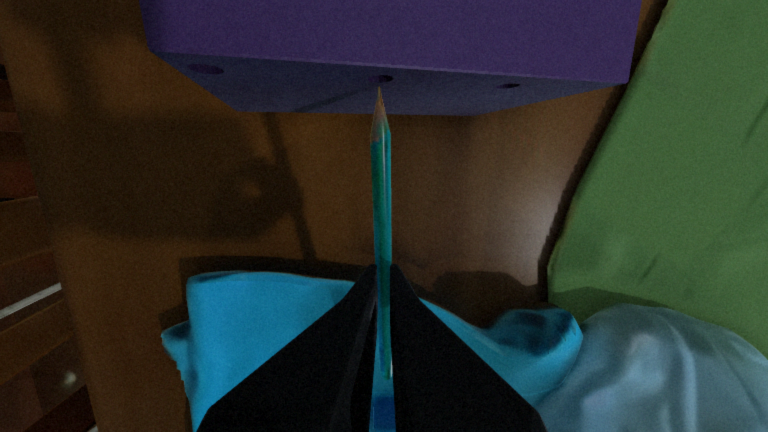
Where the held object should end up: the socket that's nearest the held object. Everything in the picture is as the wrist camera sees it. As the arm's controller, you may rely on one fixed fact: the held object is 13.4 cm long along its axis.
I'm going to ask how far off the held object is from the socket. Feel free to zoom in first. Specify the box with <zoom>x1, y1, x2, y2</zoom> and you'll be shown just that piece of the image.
<zoom>320, 70, 470, 220</zoom>
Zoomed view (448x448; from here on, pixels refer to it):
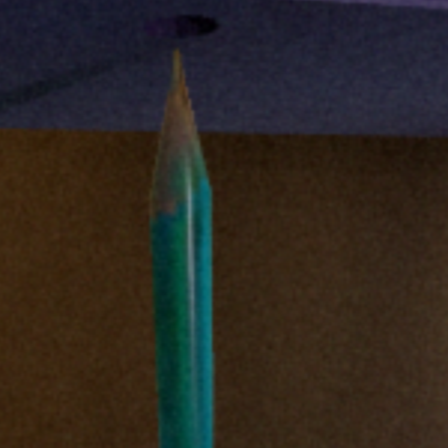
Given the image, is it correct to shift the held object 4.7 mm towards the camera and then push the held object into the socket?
No. Swing the held object's back end 14.1 degrees towards the camera, pivoting on its leading end. Then make that move, and slide it straight in.
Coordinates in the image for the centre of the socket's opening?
(179, 27)
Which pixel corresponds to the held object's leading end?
(176, 49)
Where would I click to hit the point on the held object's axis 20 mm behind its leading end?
(181, 251)
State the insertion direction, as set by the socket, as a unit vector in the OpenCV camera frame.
[-0.02, -0.97, -0.23]
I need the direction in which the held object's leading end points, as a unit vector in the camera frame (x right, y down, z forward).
[-0.02, -0.89, -0.46]
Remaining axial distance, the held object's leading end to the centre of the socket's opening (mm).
0.9 mm
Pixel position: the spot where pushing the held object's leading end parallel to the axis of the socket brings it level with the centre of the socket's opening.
(176, 39)
